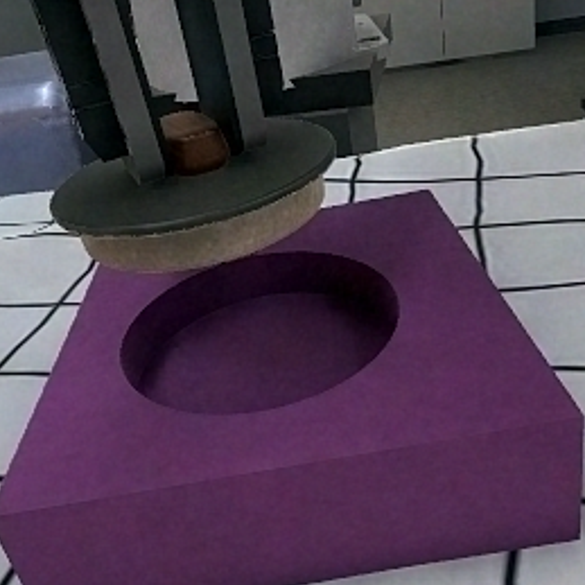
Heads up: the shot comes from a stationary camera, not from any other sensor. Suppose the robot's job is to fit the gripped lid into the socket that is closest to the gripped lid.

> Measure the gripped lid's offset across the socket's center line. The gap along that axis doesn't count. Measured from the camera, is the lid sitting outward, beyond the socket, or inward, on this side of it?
Outward
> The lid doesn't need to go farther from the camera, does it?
No, it doesn't.
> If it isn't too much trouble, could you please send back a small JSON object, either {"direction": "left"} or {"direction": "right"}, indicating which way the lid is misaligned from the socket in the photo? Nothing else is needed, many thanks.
{"direction": "left"}
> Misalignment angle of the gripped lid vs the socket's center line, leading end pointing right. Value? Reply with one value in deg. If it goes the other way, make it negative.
0
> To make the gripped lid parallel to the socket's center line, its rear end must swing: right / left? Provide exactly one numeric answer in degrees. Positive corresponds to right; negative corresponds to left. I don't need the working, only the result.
0
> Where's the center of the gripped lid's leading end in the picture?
[206, 214]
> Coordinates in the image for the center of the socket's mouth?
[258, 318]
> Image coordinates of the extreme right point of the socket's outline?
[391, 285]
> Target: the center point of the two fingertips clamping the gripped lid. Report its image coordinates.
[184, 122]
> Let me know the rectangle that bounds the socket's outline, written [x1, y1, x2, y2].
[120, 251, 398, 414]
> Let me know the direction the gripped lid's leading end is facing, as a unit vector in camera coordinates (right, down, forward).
[0.18, 0.88, 0.43]
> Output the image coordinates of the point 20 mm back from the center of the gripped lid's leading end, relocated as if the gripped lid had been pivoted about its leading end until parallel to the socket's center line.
[184, 125]
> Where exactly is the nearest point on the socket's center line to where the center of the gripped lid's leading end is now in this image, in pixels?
[237, 227]
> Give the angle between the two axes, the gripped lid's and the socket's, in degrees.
1 degree
